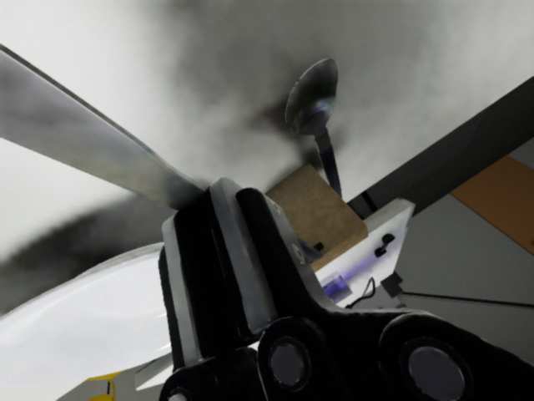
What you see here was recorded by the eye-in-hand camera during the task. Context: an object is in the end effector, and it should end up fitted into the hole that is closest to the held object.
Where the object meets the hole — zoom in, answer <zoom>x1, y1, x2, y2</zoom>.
<zoom>270, 220, 370, 320</zoom>
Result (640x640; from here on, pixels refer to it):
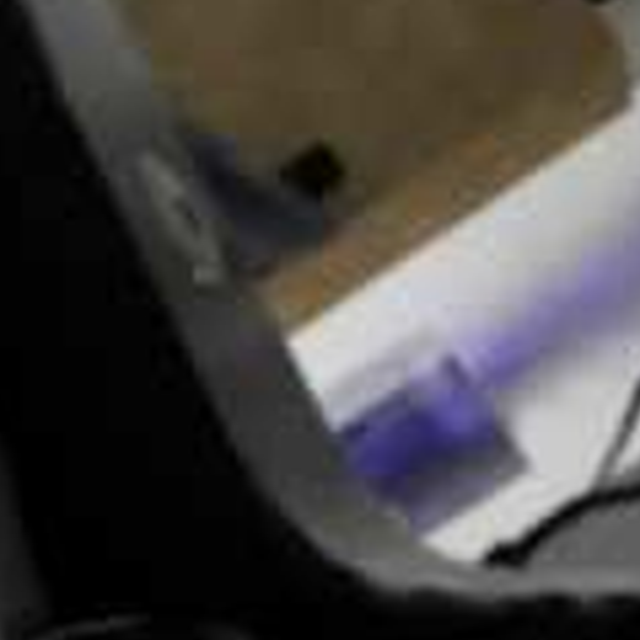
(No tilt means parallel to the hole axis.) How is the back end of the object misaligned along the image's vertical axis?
Tilted down
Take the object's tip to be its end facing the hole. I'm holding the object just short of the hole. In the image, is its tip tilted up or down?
Up
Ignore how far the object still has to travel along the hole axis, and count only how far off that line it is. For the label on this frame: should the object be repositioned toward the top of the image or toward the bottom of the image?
Top
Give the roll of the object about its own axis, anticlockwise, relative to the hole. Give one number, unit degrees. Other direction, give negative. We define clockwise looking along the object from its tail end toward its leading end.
-15
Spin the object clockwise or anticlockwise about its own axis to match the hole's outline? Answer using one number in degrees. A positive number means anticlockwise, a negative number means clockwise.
+15
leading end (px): [300, 241]
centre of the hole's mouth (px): [293, 187]
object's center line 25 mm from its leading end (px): [222, 205]
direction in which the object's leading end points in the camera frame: [0.48, 0.34, 0.81]
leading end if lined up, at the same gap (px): [293, 187]
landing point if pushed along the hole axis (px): [301, 242]
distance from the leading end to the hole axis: 6.1 mm
